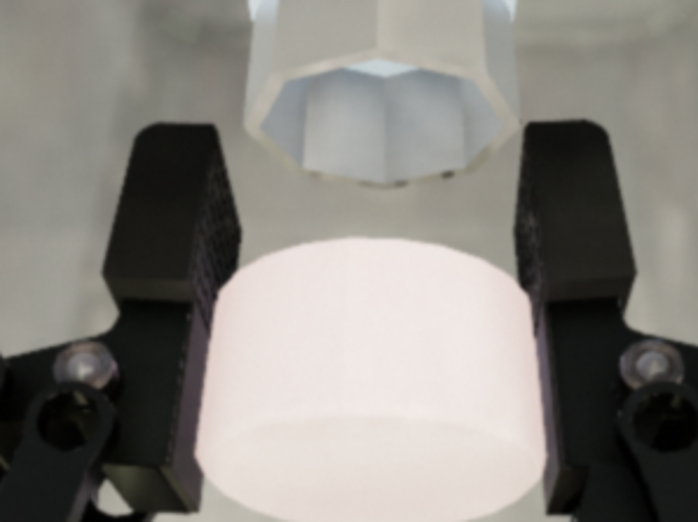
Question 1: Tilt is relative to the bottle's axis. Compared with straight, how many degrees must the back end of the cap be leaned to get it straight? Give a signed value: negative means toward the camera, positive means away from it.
+12°

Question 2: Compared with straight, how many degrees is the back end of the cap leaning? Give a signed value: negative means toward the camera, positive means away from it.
-12°

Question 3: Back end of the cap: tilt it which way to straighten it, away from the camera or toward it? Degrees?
Away from the camera, 12°

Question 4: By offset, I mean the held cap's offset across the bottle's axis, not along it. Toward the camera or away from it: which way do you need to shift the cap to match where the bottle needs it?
Toward

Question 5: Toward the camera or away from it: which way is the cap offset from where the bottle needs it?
Away

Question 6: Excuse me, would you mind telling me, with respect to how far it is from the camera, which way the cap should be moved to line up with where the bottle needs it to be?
Nearer the camera

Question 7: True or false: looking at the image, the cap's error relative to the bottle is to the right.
False

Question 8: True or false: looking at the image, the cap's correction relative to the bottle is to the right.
True
